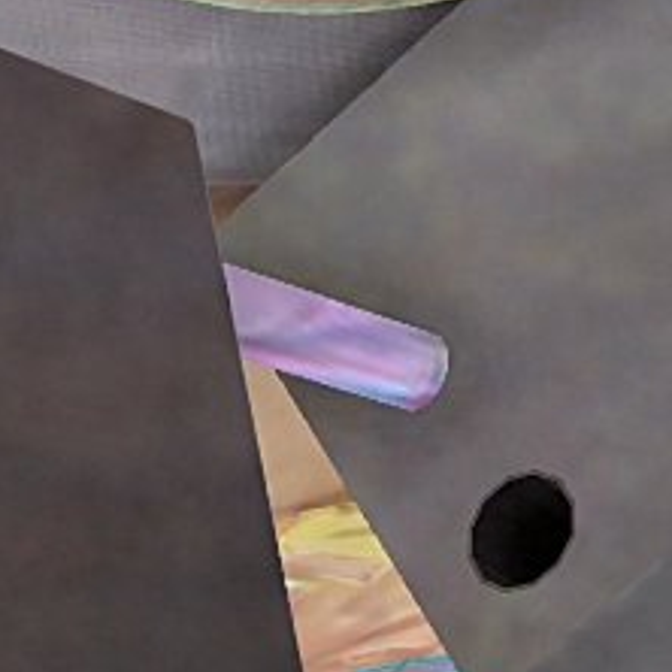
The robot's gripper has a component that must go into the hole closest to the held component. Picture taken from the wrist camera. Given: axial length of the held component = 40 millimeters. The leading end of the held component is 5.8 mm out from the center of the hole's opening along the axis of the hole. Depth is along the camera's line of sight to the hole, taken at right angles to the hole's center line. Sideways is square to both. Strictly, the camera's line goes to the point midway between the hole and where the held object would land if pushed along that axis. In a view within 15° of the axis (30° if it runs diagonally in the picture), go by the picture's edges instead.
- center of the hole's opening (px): x=520, y=530
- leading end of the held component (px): x=420, y=372
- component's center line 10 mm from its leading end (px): x=325, y=340
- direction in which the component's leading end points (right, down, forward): [0.73, 0.29, 0.62]
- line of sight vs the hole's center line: 34 deg
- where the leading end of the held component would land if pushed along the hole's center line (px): x=459, y=400
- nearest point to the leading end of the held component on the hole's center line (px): x=481, y=504
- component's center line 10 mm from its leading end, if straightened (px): x=348, y=319
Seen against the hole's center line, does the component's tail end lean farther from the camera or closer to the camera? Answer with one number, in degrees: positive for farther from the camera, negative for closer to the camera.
5
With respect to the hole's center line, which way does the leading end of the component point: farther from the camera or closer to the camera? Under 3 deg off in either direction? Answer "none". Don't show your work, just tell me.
closer
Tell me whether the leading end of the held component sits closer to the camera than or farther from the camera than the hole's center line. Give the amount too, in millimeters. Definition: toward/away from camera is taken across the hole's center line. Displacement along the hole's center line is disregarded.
11.1 mm farther
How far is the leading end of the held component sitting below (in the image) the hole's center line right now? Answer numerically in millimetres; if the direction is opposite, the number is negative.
-5.3
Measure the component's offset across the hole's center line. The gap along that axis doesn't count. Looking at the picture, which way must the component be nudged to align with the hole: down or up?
Down
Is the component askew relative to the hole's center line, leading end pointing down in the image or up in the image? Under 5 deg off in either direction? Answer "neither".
up
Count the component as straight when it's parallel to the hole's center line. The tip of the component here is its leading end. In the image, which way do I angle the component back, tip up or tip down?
Tip down
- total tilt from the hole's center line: 13 deg
